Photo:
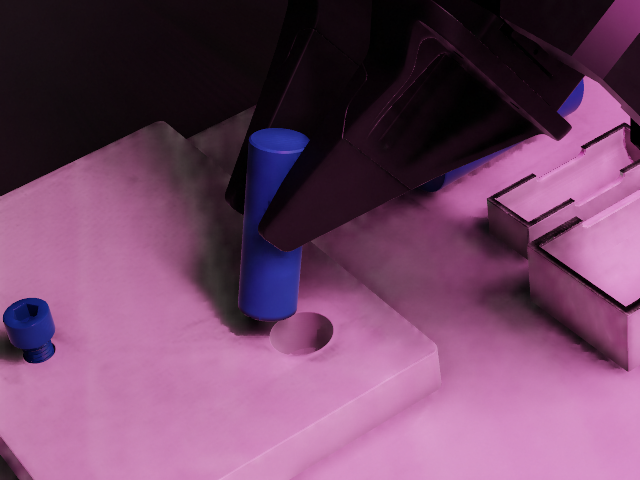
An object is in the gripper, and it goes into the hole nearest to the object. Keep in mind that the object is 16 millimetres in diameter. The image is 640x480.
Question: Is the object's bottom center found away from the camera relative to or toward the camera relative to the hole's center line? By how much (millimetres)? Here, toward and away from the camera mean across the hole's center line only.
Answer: 5.4 mm away
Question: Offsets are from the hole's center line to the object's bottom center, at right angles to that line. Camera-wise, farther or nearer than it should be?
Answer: Farther
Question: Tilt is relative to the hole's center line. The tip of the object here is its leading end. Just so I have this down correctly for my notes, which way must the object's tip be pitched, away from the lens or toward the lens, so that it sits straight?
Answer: Away
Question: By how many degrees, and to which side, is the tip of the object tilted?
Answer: 14° to the left
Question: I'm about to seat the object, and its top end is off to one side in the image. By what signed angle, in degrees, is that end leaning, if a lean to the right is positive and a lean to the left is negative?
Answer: 14°
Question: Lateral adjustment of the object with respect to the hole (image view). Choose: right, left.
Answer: Right
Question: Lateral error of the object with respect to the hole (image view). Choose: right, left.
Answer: Left
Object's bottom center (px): (267, 307)
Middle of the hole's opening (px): (301, 332)
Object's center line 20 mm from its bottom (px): (272, 241)
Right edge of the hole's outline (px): (332, 326)
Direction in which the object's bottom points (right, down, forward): [-0.08, 0.89, 0.44]
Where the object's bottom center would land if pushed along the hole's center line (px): (271, 325)
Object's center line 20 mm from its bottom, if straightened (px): (255, 251)
